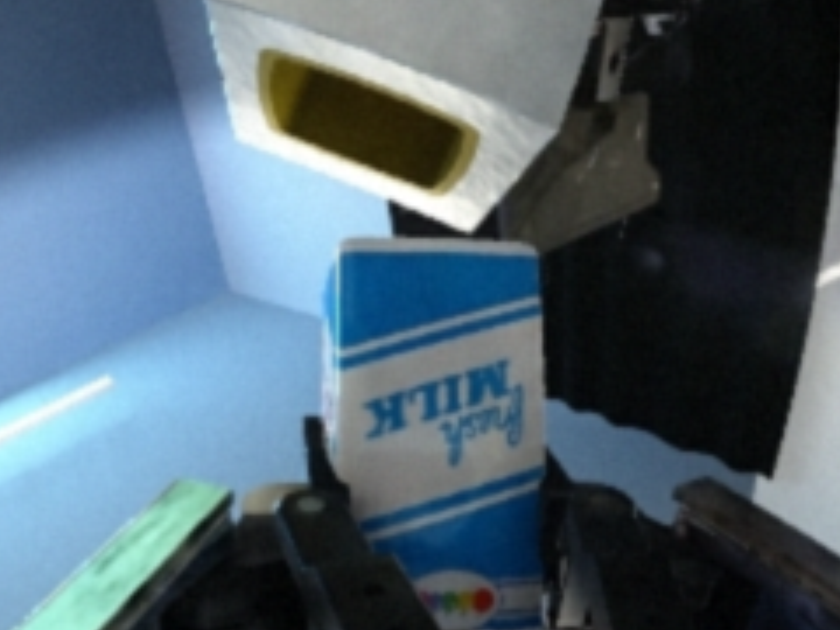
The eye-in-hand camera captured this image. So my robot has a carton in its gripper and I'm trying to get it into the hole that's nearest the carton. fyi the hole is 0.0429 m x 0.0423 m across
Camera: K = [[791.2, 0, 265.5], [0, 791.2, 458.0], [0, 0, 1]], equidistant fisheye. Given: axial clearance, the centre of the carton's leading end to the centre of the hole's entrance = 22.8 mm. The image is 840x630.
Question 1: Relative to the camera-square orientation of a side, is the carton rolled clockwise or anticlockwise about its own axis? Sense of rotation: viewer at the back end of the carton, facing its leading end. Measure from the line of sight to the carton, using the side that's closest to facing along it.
Clockwise

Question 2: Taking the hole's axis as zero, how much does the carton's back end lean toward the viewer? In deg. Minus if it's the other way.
3

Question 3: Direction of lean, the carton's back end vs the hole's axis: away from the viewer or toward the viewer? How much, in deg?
3° toward

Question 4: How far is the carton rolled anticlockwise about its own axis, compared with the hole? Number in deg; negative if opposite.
-2

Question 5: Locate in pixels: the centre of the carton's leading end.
(421, 263)

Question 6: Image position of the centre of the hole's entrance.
(361, 129)

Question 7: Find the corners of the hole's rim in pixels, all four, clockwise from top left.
(266, 50), (474, 130), (437, 195), (273, 130)

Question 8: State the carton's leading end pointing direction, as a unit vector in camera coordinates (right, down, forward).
[0.00, -1.00, 0.01]

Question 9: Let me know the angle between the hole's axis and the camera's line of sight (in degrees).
68

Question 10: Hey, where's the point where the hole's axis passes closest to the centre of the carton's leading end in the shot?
(321, 221)

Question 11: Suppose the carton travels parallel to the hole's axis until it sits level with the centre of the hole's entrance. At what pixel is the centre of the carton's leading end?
(458, 169)
